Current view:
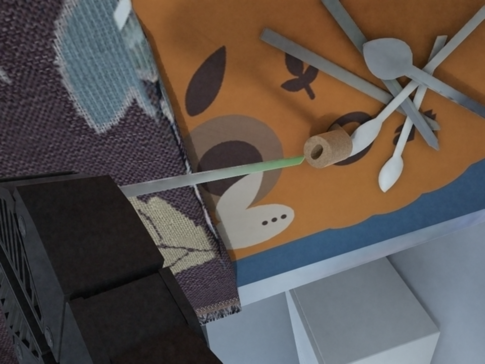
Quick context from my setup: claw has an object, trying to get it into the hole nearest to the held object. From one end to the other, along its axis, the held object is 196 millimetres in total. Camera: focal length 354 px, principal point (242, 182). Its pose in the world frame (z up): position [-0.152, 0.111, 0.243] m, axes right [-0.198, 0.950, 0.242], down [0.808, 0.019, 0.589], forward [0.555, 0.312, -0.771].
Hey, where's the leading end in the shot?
(301, 159)
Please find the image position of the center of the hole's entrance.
(316, 152)
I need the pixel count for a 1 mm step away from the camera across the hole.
1.0
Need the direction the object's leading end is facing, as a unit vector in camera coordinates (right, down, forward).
[0.67, -0.15, 0.73]
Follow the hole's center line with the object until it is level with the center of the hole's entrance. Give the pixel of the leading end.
(319, 154)
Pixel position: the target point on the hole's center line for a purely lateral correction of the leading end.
(299, 157)
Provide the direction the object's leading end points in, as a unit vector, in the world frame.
[0.15, 0.86, -0.49]
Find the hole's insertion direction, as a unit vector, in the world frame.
[0.02, 0.88, -0.47]
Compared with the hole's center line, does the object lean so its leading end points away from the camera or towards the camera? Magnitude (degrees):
6 degrees away
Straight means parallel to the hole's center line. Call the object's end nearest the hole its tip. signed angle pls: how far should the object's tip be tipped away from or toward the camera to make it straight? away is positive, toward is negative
-6°
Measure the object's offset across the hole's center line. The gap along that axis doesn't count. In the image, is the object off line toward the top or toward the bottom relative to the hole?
Toward the bottom
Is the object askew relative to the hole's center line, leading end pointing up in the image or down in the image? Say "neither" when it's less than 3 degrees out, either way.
Down
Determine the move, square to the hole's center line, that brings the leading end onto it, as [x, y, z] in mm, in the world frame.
[-0.4, -1.2, -2.3]
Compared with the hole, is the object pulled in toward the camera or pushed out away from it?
Pulled in
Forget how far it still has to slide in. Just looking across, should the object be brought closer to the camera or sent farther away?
farther away
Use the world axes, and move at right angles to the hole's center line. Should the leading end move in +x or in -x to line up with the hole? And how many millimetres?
0.4 mm -x
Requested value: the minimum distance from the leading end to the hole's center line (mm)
2.6
